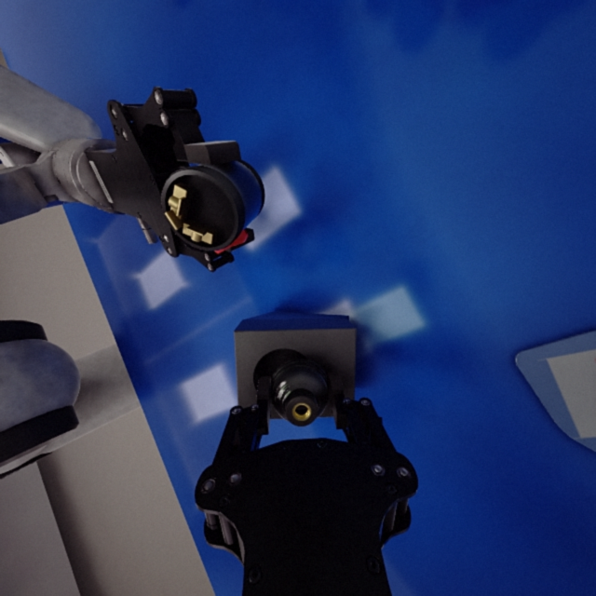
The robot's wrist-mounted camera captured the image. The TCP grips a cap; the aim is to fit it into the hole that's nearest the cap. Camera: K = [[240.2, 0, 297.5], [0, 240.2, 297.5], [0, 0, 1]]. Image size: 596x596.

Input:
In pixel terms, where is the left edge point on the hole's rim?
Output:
(253, 379)
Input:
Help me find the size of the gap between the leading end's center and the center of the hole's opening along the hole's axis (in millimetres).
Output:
4.2 mm
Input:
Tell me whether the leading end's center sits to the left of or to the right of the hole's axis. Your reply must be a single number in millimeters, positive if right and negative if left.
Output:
10.9
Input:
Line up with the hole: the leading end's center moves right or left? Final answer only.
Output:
left
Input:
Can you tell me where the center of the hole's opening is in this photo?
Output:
(284, 377)
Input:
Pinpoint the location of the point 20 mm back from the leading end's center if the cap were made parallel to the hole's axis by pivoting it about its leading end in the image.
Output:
(300, 402)
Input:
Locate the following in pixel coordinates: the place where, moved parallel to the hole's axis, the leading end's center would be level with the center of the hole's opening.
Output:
(299, 383)
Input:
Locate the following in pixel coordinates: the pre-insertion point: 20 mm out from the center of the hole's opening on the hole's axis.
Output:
(283, 392)
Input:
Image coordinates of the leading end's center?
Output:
(299, 386)
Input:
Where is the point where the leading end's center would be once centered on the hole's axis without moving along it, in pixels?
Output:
(283, 380)
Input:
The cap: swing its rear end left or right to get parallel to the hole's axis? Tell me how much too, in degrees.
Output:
0 degrees
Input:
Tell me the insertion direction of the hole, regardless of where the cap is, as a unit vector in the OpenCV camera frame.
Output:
[-0.04, -0.15, 0.99]
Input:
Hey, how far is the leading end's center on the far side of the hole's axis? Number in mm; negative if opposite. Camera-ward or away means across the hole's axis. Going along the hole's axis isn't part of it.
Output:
4.5
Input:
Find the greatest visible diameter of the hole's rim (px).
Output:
61 px
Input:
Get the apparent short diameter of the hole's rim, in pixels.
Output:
57 px
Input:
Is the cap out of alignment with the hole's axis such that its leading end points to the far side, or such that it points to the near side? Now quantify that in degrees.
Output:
far side, 2 degrees
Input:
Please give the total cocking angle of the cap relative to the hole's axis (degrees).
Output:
2 degrees
